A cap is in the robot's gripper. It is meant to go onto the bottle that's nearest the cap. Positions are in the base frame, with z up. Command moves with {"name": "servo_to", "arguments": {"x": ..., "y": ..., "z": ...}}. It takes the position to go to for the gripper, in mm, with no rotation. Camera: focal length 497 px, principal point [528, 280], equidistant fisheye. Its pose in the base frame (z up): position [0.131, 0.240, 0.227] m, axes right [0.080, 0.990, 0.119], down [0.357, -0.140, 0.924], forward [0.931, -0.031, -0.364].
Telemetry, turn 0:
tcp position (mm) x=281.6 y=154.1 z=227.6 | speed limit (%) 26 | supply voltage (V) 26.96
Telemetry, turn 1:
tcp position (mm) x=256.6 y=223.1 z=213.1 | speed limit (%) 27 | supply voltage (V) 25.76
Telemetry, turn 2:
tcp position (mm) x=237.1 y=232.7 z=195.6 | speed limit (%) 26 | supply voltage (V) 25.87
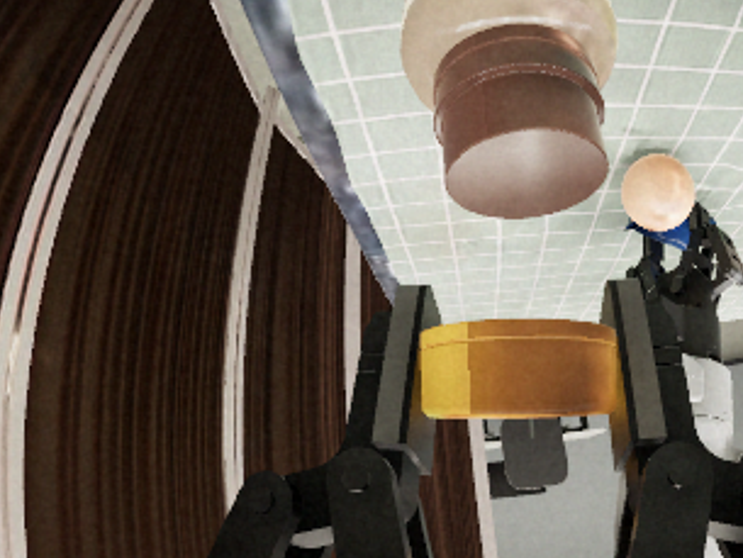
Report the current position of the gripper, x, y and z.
x=237.1 y=232.7 z=195.6
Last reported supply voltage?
25.87 V
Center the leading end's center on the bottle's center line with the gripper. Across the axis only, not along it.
{"name": "servo_to", "arguments": {"x": 226.1, "y": 239.1, "z": 195.6}}
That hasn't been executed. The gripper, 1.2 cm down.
{"name": "servo_to", "arguments": {"x": 237.1, "y": 232.7, "z": 183.6}}
